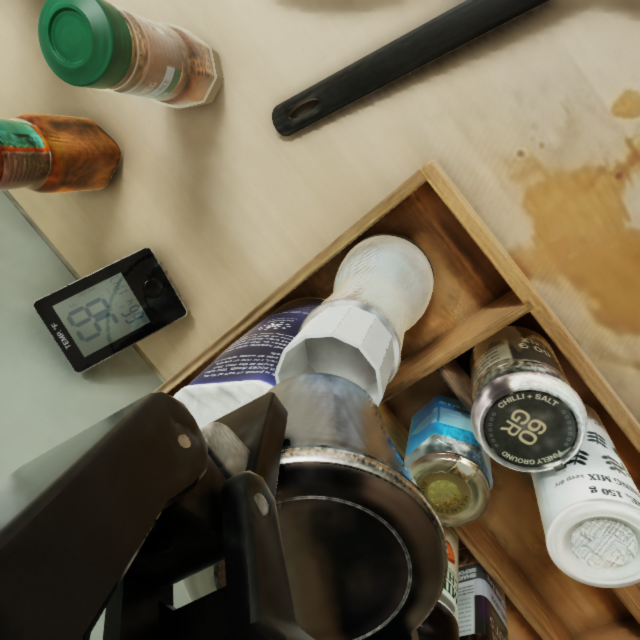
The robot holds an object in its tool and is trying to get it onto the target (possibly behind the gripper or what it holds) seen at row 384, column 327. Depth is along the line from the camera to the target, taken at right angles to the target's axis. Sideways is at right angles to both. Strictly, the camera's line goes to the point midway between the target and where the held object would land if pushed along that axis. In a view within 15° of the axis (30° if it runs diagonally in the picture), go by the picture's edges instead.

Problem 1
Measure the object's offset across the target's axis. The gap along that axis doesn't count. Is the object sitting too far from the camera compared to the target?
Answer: Yes
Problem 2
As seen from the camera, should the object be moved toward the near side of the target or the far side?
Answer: near
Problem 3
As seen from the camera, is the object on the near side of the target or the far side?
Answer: far
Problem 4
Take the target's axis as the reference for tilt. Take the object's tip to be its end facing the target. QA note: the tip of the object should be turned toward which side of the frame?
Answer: Right
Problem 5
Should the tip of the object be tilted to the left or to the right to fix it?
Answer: The tip should be tilted to the right.
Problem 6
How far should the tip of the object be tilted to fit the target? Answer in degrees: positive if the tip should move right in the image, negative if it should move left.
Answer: +13°
